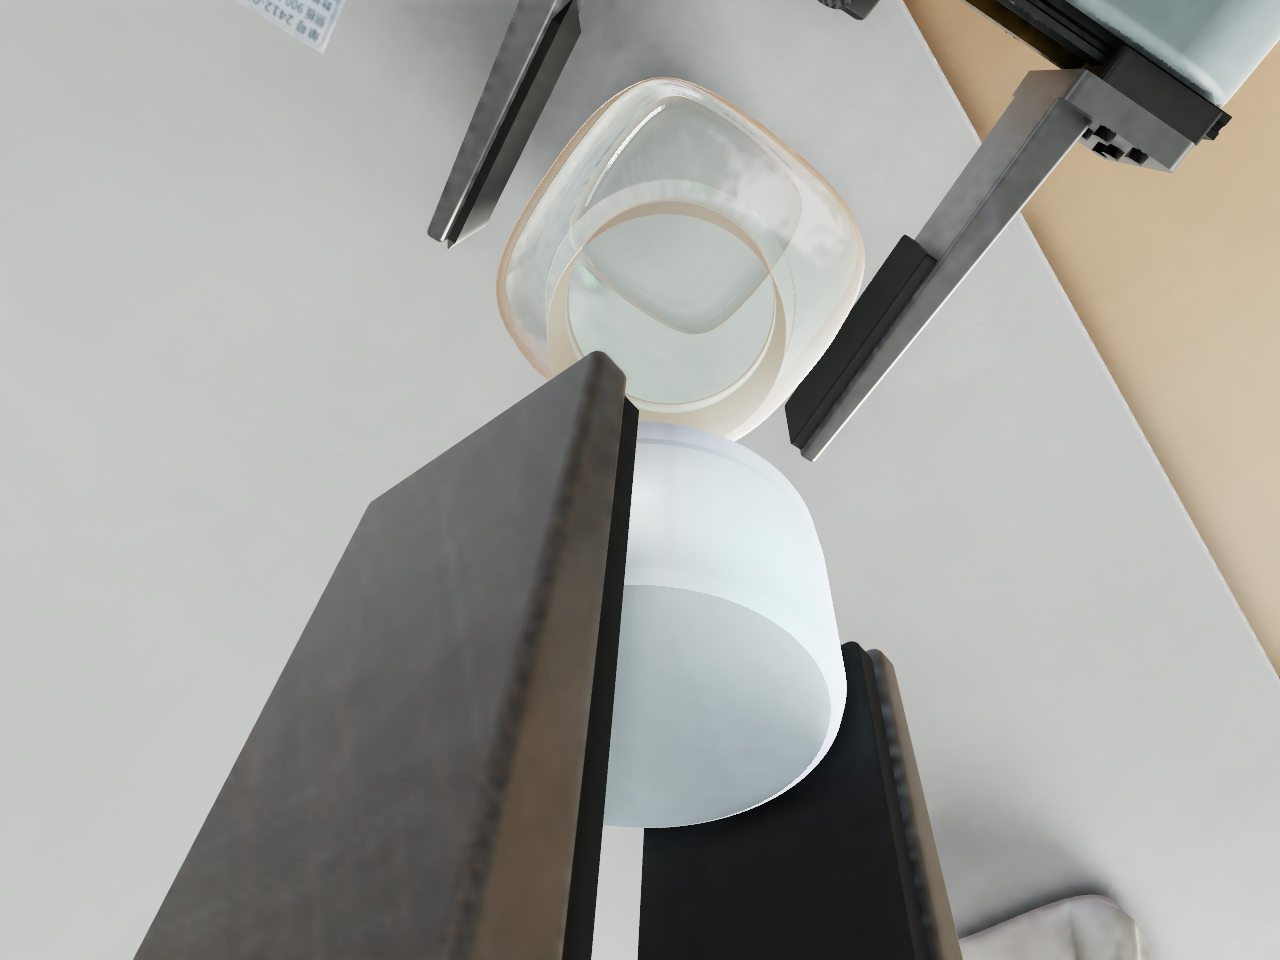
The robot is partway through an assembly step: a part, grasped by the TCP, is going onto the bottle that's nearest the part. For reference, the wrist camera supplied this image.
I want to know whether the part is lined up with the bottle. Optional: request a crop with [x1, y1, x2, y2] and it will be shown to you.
[260, 0, 1010, 750]
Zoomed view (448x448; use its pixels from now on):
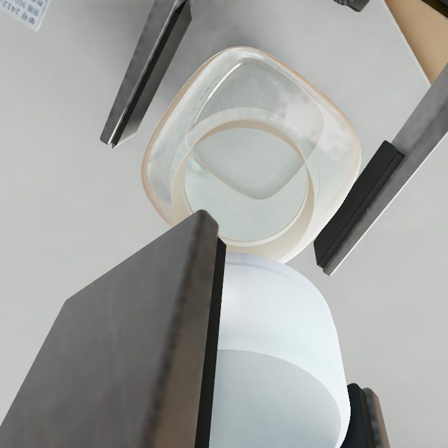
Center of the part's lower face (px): [229, 337]
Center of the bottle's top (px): [242, 201]
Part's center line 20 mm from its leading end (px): [226, 428]
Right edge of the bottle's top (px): [314, 211]
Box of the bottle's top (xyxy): [171, 127, 314, 269]
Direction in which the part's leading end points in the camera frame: [0.02, -0.61, 0.79]
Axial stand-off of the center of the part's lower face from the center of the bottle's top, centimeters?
Unclear when looking along the axis: about 3.30 to 4.70 cm. A look from the side would settle it.
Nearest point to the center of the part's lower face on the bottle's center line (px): [235, 247]
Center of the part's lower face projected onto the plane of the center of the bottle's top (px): [237, 271]
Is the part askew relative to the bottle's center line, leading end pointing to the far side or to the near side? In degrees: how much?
Near side, 16°
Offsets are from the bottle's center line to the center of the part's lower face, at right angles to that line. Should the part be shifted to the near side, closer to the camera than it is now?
Yes
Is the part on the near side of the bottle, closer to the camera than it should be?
No
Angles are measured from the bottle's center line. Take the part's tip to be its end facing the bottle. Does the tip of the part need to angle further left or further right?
Further right
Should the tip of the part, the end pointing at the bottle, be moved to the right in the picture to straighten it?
Yes
